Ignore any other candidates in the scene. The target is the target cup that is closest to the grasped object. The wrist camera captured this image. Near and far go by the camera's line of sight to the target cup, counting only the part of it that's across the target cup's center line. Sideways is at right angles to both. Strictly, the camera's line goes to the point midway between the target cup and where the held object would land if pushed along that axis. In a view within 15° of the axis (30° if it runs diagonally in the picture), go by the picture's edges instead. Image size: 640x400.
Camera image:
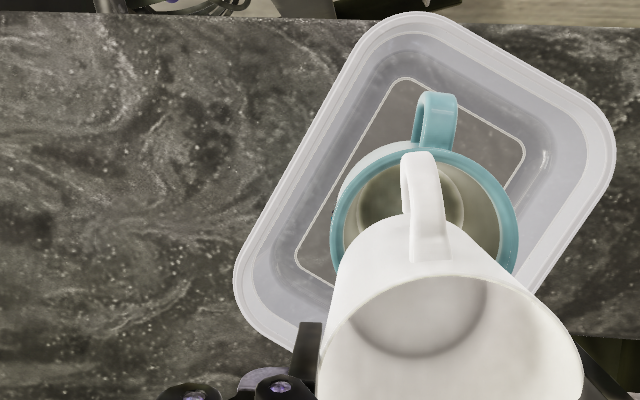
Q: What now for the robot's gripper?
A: Swing the grasped object's back end 4° toward the camera, pivoting on its leading end. Shift the grasped object 10.9 mm right and 16.0 mm toward the camera. Then push it straight in.
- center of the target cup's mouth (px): [422, 241]
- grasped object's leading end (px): [411, 286]
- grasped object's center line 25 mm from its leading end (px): [419, 310]
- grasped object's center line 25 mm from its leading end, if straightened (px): [417, 306]
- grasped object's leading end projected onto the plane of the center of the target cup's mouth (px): [410, 283]
